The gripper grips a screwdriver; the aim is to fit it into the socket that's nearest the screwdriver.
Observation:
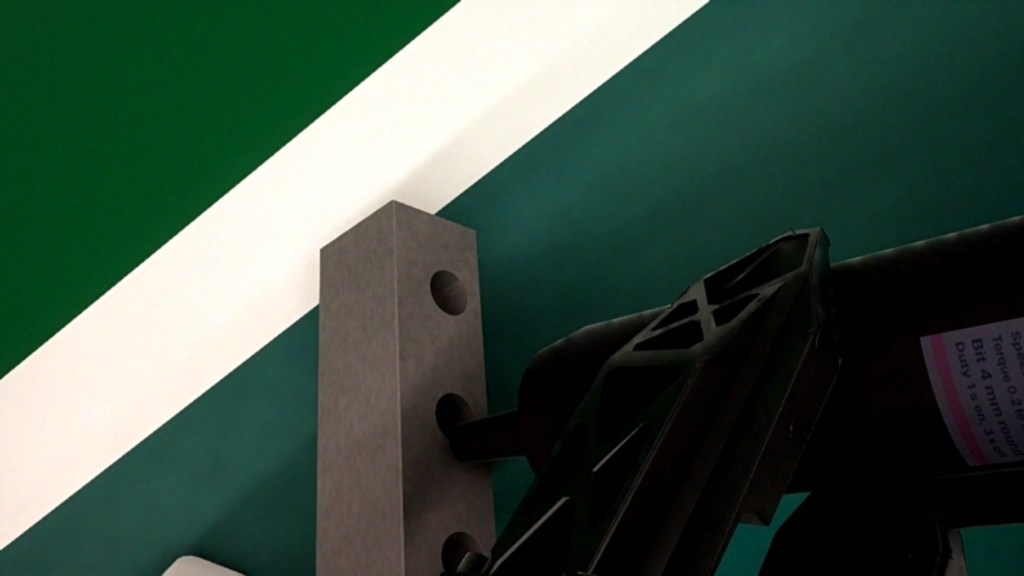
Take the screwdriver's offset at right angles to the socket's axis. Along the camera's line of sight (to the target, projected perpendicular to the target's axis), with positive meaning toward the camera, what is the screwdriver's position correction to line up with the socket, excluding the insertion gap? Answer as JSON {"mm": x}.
{"mm": -1.9}
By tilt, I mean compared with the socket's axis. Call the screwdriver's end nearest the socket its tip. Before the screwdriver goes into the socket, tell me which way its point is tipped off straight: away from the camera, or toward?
Toward
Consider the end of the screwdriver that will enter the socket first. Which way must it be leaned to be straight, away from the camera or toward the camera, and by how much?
Away from the camera, 3°
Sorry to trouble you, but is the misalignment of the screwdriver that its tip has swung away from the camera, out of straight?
No
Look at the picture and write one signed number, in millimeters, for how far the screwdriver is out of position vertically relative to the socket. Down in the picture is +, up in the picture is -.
+5.4 mm
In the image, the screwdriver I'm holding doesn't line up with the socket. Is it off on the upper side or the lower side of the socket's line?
lower
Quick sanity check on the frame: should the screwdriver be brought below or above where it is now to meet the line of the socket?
Above
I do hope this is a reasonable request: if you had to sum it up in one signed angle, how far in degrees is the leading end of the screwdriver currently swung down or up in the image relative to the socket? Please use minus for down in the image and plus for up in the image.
+8°
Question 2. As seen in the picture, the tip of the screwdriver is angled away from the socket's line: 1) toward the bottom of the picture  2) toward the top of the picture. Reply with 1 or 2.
2
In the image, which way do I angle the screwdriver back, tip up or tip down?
Tip down
